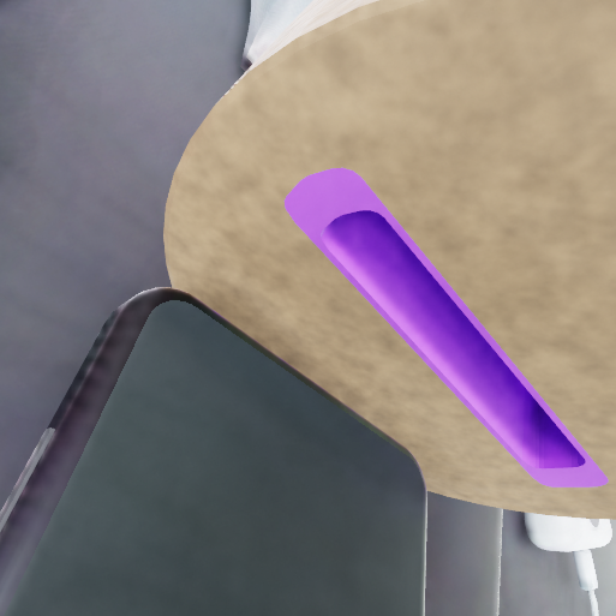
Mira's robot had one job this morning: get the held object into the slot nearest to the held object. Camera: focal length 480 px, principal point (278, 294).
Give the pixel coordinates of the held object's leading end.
(301, 383)
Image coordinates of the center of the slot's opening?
(466, 362)
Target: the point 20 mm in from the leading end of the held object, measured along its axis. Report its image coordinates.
(279, 488)
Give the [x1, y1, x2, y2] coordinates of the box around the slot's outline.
[328, 210, 580, 467]
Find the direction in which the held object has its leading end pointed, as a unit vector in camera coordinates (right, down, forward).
[0.21, -0.76, 0.61]
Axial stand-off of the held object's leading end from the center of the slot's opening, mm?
14.1 mm
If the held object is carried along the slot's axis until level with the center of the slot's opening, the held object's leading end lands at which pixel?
(323, 328)
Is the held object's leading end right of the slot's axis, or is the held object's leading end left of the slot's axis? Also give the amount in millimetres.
left, 28.8 mm
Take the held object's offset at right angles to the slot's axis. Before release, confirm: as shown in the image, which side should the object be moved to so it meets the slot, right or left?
Right
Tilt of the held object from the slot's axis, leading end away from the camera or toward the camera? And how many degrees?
toward, 3°
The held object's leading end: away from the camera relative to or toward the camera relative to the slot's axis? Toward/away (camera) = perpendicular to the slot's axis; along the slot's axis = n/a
away
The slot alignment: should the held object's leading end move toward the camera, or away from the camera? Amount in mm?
toward, 1.6 mm
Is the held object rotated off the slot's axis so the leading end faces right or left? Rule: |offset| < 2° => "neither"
left
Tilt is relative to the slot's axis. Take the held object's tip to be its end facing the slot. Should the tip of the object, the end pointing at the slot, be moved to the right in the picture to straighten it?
Yes
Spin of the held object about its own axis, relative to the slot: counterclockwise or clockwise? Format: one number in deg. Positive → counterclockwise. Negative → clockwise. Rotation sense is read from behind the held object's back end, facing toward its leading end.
0
